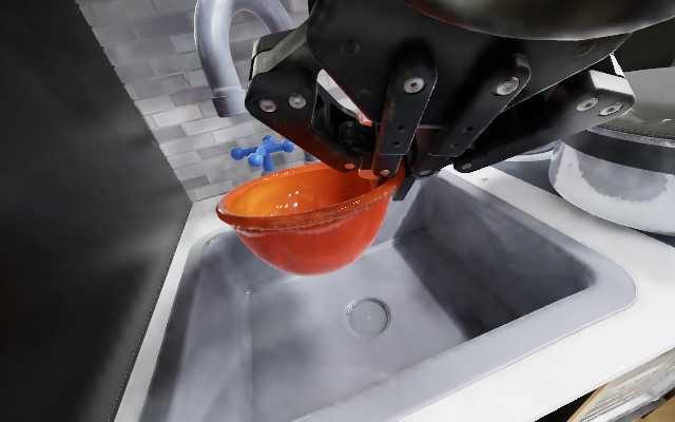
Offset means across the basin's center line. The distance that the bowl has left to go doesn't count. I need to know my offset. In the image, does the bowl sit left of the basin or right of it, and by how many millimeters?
Left of it, 22.4 mm
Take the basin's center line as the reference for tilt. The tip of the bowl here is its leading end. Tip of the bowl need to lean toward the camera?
No
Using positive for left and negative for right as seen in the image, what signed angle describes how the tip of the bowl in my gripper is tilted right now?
2°
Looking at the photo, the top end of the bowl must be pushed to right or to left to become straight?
left
